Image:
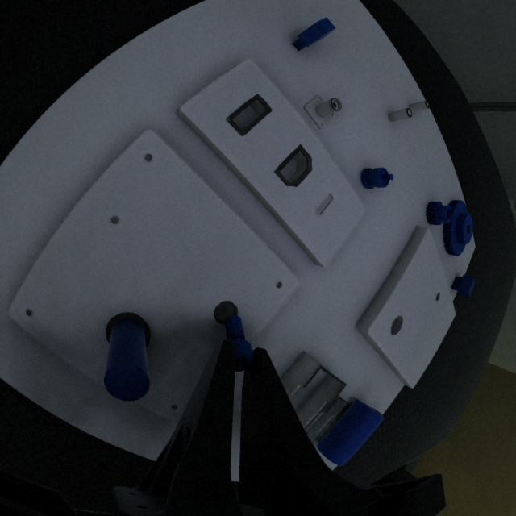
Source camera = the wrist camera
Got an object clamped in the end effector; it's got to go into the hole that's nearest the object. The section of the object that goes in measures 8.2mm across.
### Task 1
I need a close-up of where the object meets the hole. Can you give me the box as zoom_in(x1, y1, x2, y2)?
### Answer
zoom_in(200, 260, 300, 360)
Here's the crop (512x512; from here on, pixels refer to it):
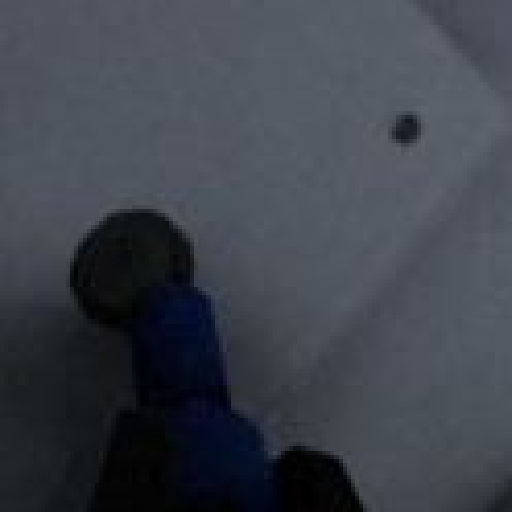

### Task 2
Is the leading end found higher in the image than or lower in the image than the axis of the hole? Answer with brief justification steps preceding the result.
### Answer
Leading end at [169, 311], hole at [133, 272]
Gap along the axis ≈ 2.6 mm
Pushed straight in, it lands at [160, 301]
Its miss has a component of 33.4 px toward the bottom of the picture
Scale that way ≈ 9.26 px/mm
Offset = 33.4 / 9.26 = 3.6 mm
Final answer: lower

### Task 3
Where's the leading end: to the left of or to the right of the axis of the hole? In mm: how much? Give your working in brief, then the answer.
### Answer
Leading end at [169, 311], hole at [133, 272]
Gap along the axis ≈ 2.6 mm
Pushed straight in, it lands at [160, 301]
Its miss has a component of 26.4 px to the right
Scale that way ≈ 9.75 px/mm
Offset = 26.4 / 9.75 = 2.7 mm
Final answer: 2.7 mm right

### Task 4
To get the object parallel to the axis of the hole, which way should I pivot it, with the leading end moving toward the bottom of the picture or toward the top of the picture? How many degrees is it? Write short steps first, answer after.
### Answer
Leading end at [169, 311]
20 mm back along its center line: [191, 454]
If it were straight, that would be at [250, 398]
The difference has a component of 51.6 px toward the bottom of the picture
At about 10.06 px/mm, that's 51.6 / 10.06 = 5.1 mm
Its tail end leans asin(5.1 / 20) = 15° that way, so its leading end points toward the top of the picture
Final answer: 15 deg down
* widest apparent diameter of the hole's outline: 90 px
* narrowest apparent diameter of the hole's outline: 79 px
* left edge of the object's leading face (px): [126, 311]
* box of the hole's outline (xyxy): [89, 230, 175, 313]
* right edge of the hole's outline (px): [176, 265]
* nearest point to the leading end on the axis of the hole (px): [141, 281]
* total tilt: 21 deg
